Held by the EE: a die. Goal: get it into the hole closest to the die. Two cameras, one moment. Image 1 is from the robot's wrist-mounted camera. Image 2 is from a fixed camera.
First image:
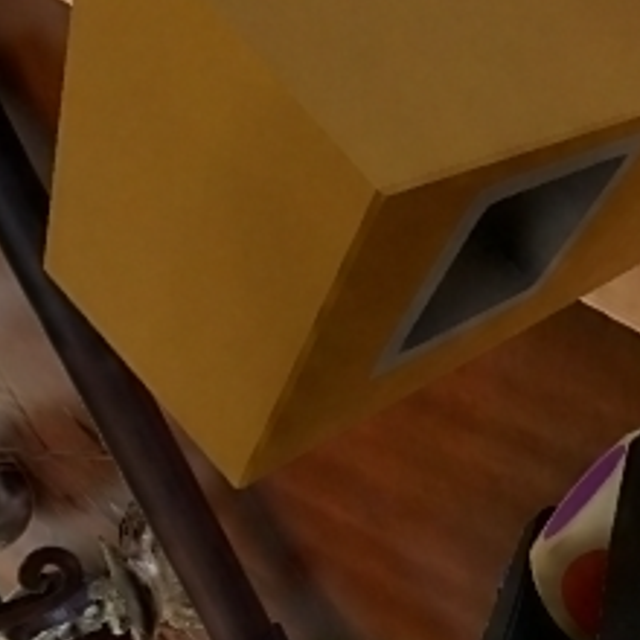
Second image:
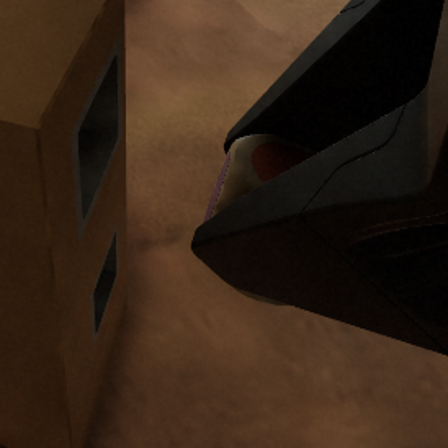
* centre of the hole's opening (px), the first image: (514, 253)
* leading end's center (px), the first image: (584, 490)
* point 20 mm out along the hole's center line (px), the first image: (626, 377)
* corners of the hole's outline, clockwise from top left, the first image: (487, 204), (631, 150), (532, 286), (394, 357)
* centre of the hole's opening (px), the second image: (100, 135)
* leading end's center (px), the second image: (216, 191)
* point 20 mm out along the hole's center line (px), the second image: (192, 157)
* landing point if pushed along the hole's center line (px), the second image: (80, 156)
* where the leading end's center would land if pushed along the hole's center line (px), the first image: (441, 330)

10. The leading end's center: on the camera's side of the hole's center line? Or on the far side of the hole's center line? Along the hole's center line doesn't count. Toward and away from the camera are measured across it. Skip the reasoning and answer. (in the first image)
far side

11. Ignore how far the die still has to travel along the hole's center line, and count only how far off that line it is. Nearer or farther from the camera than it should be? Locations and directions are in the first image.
farther

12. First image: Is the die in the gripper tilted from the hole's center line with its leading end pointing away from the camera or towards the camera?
towards

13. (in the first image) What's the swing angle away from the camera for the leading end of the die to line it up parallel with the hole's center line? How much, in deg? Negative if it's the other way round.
10

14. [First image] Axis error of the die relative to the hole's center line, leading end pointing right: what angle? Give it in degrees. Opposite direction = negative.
-7

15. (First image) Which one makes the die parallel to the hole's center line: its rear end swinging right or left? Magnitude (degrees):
left, 7°

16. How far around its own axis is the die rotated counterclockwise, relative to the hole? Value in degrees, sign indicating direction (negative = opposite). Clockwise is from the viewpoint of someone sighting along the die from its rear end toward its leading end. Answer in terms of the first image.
-10
